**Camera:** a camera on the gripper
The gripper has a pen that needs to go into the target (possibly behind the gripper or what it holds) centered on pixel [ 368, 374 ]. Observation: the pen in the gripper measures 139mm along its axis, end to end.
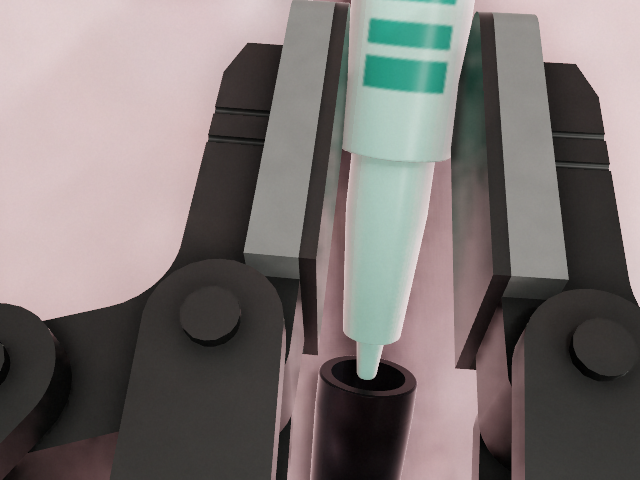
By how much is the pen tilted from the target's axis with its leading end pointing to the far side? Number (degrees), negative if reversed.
5
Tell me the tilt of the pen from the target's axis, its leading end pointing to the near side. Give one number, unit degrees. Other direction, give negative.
-5
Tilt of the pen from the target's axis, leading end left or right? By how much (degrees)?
0°
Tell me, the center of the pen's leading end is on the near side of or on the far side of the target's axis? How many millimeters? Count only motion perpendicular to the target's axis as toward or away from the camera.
Near side, 3.0 mm
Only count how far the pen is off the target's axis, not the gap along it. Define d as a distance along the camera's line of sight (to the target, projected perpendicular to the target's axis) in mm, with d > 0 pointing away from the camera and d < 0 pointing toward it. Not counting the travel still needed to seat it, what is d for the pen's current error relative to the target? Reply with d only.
-3.0
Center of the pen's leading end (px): (365, 377)
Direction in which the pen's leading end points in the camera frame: [-0.09, 0.94, 0.32]
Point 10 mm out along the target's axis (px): (375, 316)
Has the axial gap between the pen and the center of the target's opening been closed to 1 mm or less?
Yes
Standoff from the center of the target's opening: 0.8 mm
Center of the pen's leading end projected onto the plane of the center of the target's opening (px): (365, 381)
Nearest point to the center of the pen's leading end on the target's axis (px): (368, 370)
